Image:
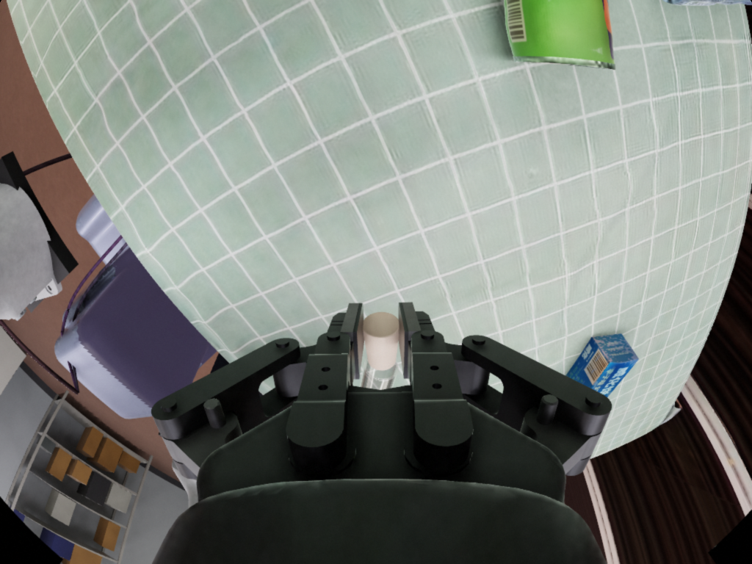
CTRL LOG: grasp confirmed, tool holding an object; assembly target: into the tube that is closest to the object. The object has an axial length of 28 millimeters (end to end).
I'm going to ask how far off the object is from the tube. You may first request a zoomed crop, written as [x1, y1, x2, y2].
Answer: [340, 300, 440, 400]
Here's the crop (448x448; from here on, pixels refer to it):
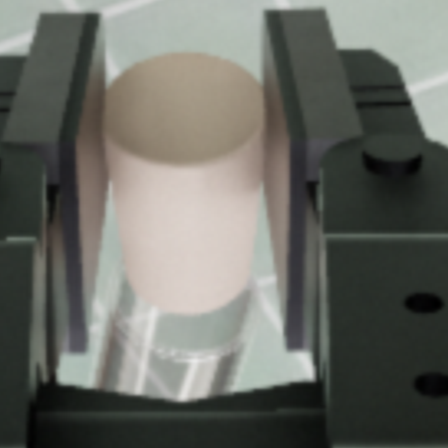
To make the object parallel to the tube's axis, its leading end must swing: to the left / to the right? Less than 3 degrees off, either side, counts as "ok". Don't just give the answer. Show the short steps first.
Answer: Leading end at x=188, y=268
20 mm back along its center line: x=185, y=155
If it were straight, that would be at x=216, y=159
The difference has a component of 30.9 px to the left
At about 8.8 px/mm, that's 30.9 / 8.8 = 3.5 mm
Its tail end leans asin(3.5 / 20) = 10° that way, so its leading end points to the right
Final answer: left
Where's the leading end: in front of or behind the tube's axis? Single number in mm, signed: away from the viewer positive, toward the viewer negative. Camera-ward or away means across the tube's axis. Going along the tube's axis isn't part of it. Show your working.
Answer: Leading end at x=188, y=268, tube at x=185, y=293
Gap along the axis ≈ 3.0 mm
Pushed straight in, it lands at x=184, y=283
Its miss has a component of 9.6 px away from the viewer
Scale that way ≈ 6.18 px/mm
Offset = 9.6 / 6.18 = 1.6 mm
Final answer: +1.6
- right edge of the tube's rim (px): x=253, y=310
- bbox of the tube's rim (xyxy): [117, 240, 253, 349]
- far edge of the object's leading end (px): x=200, y=222
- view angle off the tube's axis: 39 degrees
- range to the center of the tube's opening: 18.2 cm
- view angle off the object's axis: 40 degrees
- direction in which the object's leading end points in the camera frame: [0.03, 0.81, 0.59]
